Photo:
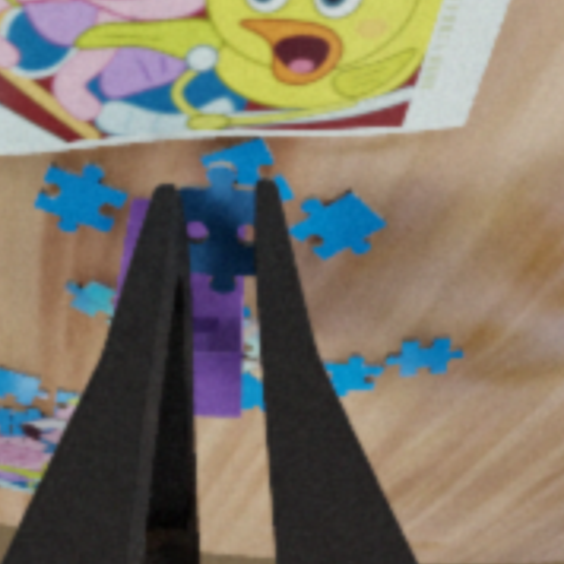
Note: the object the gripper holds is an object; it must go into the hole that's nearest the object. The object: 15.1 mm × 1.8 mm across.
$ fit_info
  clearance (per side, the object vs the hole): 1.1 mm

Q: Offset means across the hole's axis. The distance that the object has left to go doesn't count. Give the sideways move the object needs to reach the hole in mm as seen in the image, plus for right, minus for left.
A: -9.8 mm

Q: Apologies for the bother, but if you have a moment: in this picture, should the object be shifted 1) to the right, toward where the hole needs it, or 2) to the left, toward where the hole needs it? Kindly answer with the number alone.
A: 2

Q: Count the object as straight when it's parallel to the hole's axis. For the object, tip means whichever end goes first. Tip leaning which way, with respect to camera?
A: Toward the camera.
